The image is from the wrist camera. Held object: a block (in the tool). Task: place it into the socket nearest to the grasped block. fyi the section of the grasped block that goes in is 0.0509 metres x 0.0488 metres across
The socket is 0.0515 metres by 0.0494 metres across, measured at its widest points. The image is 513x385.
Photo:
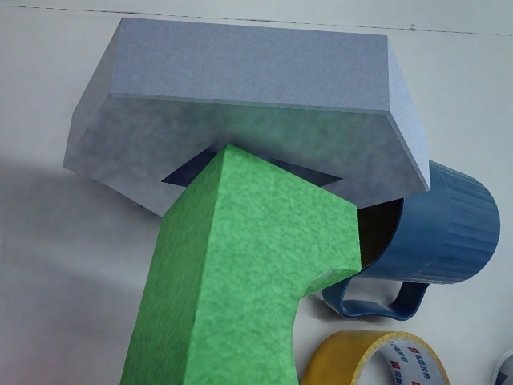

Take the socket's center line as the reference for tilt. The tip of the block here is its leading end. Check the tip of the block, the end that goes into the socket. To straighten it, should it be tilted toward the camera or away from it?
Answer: Toward the camera

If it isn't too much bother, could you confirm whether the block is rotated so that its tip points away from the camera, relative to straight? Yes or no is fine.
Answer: Yes

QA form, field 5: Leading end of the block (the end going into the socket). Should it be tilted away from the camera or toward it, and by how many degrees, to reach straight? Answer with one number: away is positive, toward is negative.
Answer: -19°

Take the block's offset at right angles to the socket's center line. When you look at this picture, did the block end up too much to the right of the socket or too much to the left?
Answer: right

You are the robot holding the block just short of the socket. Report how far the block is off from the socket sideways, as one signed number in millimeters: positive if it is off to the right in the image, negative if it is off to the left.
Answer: +3 mm

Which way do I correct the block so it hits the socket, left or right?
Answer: left

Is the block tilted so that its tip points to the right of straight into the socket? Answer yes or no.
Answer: yes

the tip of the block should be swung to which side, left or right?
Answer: left

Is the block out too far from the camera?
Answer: No

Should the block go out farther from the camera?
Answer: Yes
